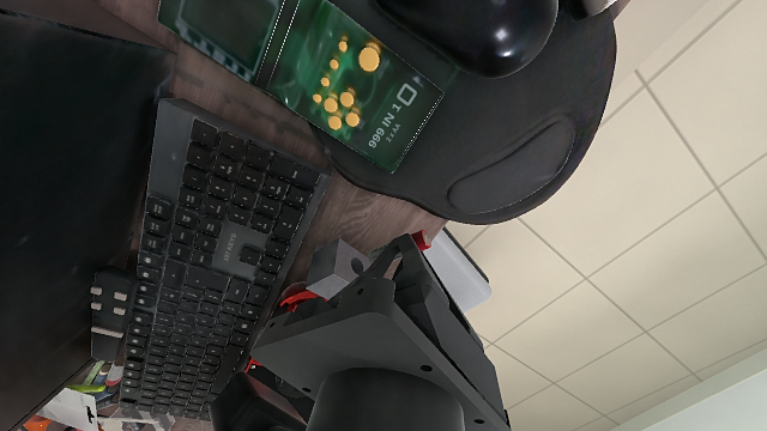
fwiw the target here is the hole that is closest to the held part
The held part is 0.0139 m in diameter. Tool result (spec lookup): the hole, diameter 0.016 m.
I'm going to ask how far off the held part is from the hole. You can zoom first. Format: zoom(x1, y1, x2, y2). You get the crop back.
zoom(330, 190, 450, 310)
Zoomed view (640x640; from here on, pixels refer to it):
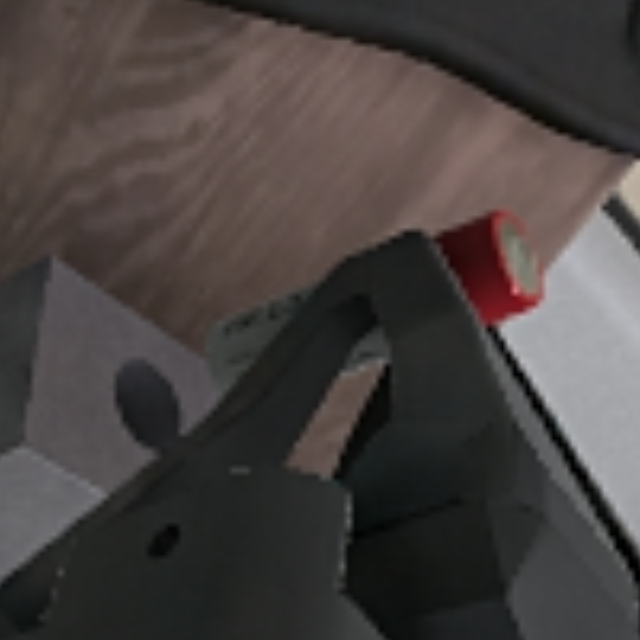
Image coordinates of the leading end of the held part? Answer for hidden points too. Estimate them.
[232, 365]
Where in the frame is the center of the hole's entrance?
[149, 405]
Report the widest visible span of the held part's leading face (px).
94 px
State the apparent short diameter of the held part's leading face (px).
51 px
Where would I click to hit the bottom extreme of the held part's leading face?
[249, 409]
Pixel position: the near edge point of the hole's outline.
[121, 419]
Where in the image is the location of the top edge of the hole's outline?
[128, 360]
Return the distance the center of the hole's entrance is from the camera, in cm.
21.9 cm
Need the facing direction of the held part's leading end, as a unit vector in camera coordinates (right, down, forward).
[-0.81, 0.38, 0.46]
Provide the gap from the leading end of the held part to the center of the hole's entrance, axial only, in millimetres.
23 mm
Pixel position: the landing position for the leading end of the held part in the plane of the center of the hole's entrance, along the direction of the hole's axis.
[121, 421]
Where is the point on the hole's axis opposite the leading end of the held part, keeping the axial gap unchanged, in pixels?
[256, 351]
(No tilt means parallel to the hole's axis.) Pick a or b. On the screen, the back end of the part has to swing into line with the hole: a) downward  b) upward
b
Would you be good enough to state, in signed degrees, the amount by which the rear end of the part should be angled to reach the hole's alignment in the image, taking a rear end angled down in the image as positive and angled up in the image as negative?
-5°
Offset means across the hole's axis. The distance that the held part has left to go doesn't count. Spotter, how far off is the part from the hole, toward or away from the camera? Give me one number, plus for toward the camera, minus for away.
+8 mm
